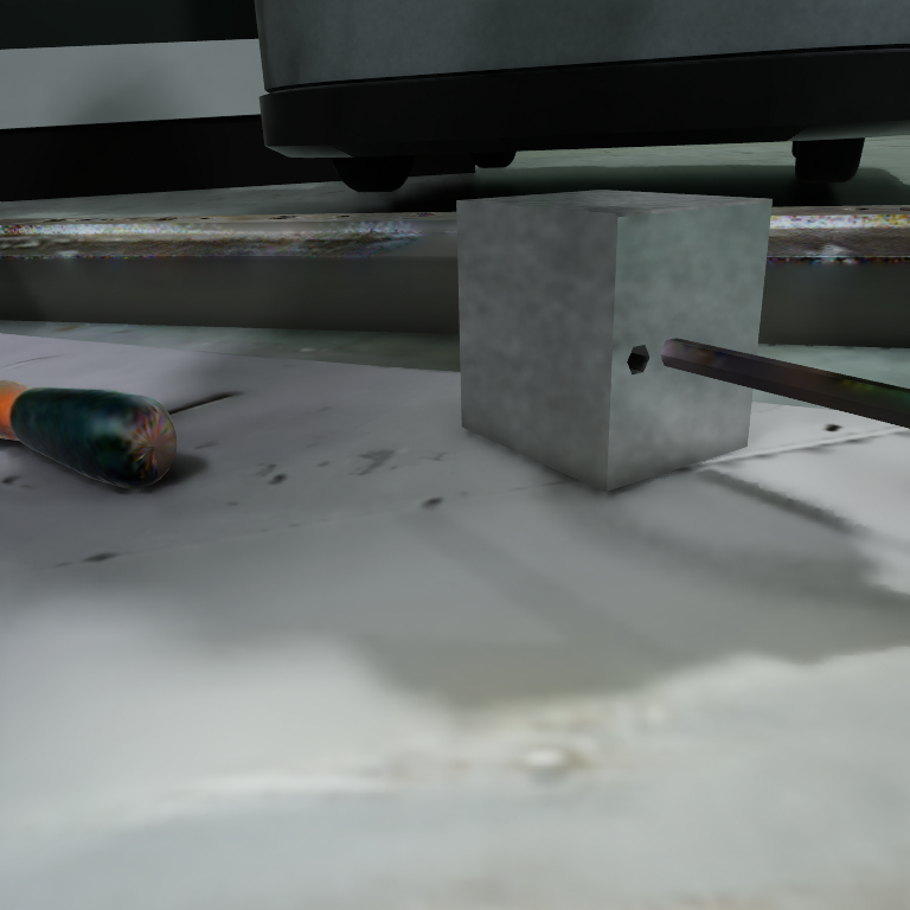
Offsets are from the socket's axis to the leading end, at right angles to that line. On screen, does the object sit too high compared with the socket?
Yes
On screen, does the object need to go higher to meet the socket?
No
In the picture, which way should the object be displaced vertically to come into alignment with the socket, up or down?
Down
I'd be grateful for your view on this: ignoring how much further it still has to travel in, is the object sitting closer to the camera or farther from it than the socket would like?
closer
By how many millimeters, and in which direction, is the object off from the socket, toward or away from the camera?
1.6 mm toward the camera
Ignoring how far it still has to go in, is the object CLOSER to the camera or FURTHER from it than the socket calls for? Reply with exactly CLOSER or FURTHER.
CLOSER
